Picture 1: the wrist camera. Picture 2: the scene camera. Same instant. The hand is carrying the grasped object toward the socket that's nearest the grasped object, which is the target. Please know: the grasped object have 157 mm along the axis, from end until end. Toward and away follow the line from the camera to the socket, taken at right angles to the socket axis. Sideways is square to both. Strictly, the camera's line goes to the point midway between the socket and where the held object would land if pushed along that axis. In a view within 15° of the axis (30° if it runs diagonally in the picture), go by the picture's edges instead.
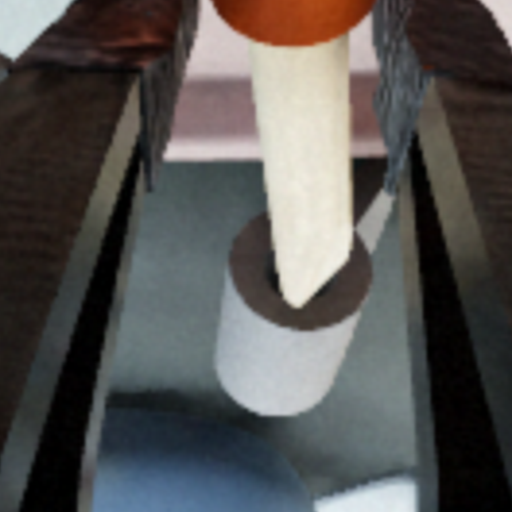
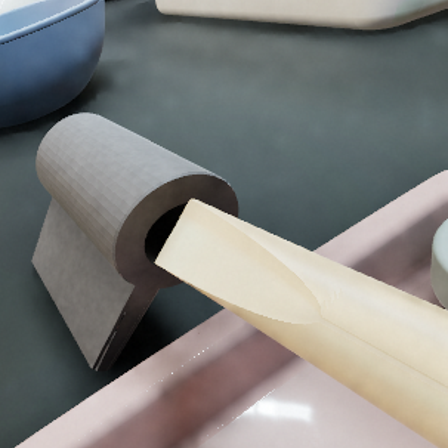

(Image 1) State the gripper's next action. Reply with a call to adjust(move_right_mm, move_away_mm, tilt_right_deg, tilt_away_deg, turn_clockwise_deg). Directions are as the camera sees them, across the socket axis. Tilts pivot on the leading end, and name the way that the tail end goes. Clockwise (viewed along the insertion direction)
adjust(-3.0, 3.2, 9, 3, 0)

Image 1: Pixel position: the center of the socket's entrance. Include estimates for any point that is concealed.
(301, 266)

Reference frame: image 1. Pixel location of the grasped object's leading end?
(315, 278)

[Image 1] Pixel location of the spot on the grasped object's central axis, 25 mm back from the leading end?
(310, 208)

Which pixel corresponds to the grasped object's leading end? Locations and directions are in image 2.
(176, 232)

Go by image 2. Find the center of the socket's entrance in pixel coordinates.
(176, 236)

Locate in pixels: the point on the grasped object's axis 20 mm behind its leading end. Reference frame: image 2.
(290, 294)

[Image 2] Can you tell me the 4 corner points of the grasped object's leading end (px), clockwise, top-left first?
(188, 196), (202, 201), (165, 266), (151, 262)

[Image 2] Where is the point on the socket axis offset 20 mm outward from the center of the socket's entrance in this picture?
(262, 303)

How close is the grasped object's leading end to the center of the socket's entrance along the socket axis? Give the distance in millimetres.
3.3 mm

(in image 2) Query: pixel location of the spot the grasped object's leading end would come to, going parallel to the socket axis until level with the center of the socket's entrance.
(165, 224)

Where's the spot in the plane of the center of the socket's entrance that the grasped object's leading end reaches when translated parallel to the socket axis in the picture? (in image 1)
(313, 286)

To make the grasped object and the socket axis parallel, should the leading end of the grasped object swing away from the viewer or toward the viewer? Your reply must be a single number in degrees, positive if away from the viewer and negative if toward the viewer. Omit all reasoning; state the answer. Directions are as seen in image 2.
5

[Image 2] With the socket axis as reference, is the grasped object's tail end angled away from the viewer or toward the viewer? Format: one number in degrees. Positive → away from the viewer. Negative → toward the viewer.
5
